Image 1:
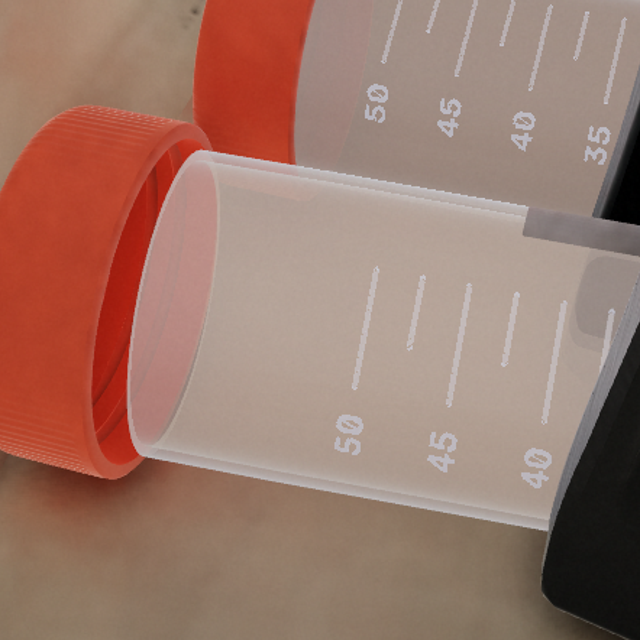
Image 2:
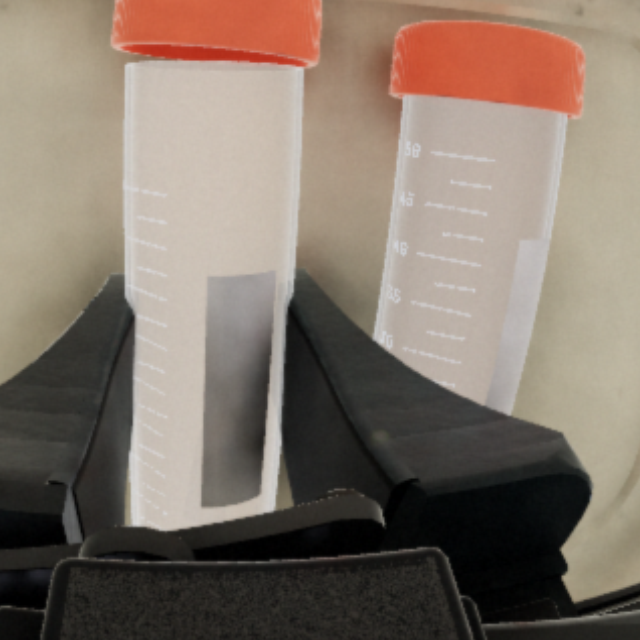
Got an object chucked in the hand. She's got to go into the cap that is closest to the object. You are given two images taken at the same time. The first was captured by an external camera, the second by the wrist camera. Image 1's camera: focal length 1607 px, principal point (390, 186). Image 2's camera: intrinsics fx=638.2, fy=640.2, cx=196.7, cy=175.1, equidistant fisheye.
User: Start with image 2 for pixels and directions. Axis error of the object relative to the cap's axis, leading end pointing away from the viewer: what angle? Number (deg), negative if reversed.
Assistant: -1
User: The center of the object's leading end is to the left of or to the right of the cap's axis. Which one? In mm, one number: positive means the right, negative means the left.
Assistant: +0.2
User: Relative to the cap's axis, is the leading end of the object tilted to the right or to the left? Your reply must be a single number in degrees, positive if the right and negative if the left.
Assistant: -4
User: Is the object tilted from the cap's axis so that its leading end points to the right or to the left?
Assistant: Left
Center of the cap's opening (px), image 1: (159, 301)
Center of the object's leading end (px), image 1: (177, 302)
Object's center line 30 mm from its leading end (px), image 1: (484, 357)
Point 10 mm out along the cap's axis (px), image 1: (257, 322)
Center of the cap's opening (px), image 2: (214, 56)
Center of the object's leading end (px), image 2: (214, 66)
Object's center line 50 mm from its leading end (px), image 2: (207, 350)
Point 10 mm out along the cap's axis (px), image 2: (209, 115)
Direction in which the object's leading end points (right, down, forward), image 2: [0.02, -0.99, -0.12]
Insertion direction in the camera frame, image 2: [0.09, -0.99, -0.11]
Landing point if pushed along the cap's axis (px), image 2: (215, 56)
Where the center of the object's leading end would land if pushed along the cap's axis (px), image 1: (159, 298)
